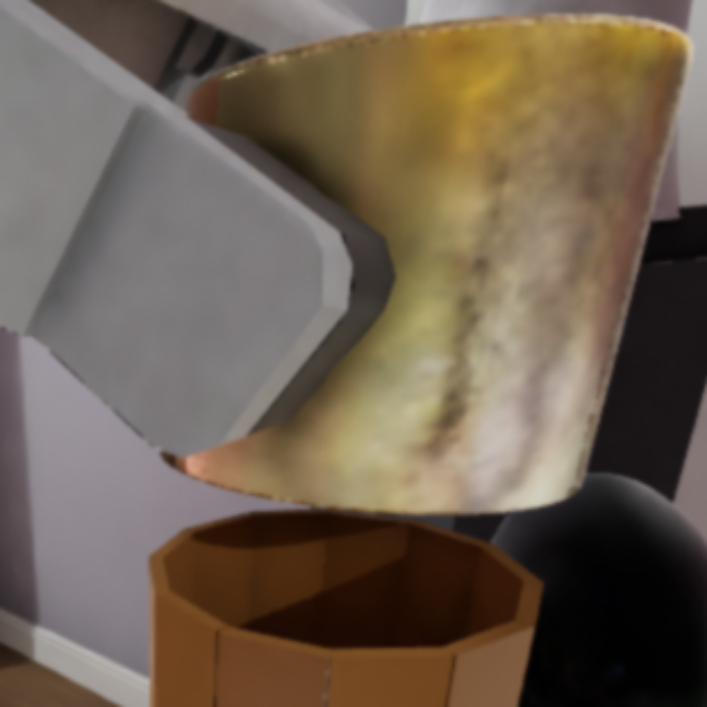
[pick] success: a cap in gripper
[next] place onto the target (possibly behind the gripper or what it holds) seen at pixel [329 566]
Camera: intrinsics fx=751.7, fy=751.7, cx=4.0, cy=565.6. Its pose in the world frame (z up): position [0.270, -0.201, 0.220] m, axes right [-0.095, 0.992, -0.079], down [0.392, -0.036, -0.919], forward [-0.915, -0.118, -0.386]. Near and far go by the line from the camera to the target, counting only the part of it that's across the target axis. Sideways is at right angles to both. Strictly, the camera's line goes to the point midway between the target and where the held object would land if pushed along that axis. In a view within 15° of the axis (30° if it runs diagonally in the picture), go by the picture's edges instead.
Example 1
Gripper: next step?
Tilt the cap's top 3° left and 3° to the near side, pivoting on its leading end. Move the cap 0.9 mm left and 13.4 mm to the near side. Then push it straight on.

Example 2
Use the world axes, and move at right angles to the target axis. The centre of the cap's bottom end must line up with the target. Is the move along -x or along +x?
+x

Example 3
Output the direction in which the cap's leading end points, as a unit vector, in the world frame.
[0.03, -0.06, -1.00]

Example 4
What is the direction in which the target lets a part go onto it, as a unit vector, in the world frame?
[0.00, 0.00, -1.00]

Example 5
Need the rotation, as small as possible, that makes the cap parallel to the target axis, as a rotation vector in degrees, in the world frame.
[4, 1, 0]
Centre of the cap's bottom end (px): (350, 458)
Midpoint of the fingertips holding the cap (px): (421, 352)
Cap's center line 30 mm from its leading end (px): (400, 137)
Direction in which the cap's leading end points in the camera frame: [0.02, 0.93, 0.37]
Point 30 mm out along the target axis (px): (362, 222)
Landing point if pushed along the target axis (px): (343, 520)
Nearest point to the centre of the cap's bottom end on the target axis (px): (335, 497)
